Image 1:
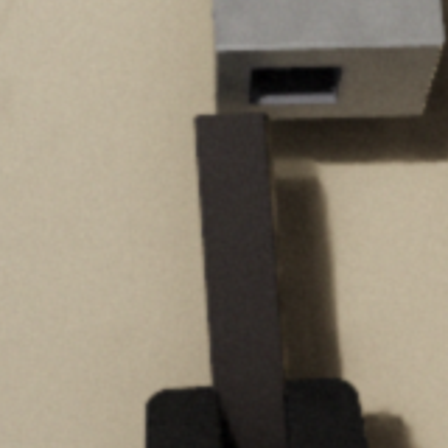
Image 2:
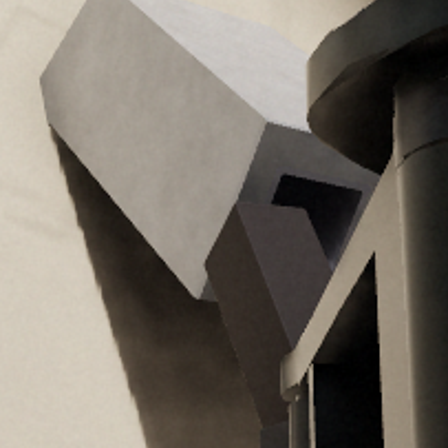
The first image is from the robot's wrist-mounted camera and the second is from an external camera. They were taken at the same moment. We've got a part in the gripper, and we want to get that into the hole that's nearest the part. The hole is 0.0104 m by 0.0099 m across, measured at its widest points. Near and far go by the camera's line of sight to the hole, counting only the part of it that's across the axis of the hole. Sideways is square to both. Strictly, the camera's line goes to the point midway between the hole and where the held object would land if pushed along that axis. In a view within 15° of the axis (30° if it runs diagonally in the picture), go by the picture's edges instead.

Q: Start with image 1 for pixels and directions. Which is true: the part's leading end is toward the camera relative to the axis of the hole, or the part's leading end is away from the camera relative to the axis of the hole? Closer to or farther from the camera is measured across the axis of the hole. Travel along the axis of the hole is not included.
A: away

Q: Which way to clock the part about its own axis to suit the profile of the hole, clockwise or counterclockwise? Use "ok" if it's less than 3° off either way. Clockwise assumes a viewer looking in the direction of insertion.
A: clockwise

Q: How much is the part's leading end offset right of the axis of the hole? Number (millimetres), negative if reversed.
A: -7.0

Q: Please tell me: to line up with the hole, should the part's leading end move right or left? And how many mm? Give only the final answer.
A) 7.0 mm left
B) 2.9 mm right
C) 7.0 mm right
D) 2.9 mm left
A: C

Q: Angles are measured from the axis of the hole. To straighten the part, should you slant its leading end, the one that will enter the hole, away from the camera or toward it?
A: away

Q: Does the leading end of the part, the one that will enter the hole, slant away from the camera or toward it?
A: toward
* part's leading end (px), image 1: (232, 113)
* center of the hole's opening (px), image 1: (294, 86)
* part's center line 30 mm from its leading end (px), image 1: (247, 393)
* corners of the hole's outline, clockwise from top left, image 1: (251, 68), (342, 66), (336, 102), (249, 104)
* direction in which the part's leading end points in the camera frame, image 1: [-0.05, -0.99, 0.13]
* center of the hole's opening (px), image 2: (306, 227)
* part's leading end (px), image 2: (254, 234)
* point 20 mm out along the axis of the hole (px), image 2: (394, 311)
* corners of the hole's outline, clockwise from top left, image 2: (282, 173), (363, 191), (329, 278), (247, 264)
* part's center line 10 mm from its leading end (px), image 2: (281, 307)
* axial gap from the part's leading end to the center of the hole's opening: 2.7 mm
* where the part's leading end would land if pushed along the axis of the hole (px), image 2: (243, 223)
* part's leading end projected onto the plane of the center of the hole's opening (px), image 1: (231, 90)

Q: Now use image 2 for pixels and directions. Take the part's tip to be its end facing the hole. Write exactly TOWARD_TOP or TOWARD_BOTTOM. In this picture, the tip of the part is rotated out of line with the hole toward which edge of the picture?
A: TOWARD_TOP
